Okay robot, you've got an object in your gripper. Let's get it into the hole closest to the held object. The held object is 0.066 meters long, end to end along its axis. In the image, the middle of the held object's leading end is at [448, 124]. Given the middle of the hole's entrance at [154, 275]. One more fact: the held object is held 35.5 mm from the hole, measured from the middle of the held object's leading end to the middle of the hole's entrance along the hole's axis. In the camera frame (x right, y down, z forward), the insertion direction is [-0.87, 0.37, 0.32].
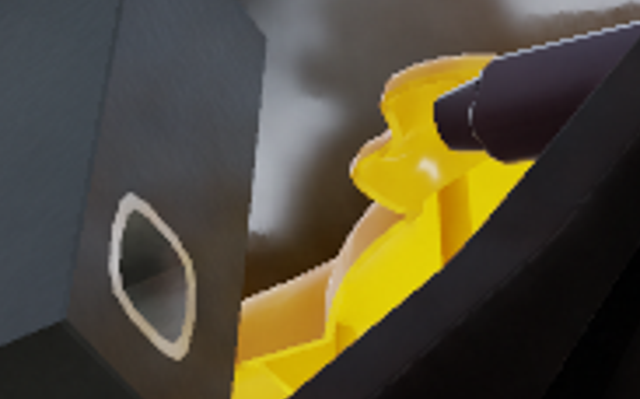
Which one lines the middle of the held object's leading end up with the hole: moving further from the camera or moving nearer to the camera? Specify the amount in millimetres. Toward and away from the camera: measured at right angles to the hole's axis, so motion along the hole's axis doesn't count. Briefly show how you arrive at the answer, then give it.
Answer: Leading end at [448, 124], hole at [154, 275]
Gap along the axis ≈ 35.5 mm
Pushed straight in, it lands at [128, 258]
Its miss has a component of 16.8 px nearer to the camera
Scale that way ≈ 4.75 px/mm
Offset = 16.8 / 4.75 = 3.5 mm
Answer: 3.5 mm further
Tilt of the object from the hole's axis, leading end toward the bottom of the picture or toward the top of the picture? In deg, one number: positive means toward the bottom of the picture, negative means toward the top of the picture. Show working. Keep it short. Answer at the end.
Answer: Leading end at [448, 124]
10 mm back along its center line: [543, 101]
If it were straight, that would be at [545, 83]
The difference has a component of 16.1 px toward the bottom of the picture
At about 11.13 px/mm, that's 16.1 / 11.13 = 1.4 mm
Its tail end leans asin(1.4 / 10) = 8° that way, so its leading end points toward the top of the picture
Answer: -8
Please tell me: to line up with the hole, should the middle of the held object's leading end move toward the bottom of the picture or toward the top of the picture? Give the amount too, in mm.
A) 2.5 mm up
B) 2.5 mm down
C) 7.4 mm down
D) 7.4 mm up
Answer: B
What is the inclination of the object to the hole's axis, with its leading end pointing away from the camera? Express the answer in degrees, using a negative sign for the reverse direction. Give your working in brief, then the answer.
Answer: If it were straight, the object would be seen about 72° from end-on
It's seen about 61° from end-on
Its tail end leans 72 - 61 = 11° nearer to the camera, so its leading end points further from the camera
Answer: 11
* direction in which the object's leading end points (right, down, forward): [-0.85, 0.20, 0.49]
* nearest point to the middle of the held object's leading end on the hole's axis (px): [469, 144]
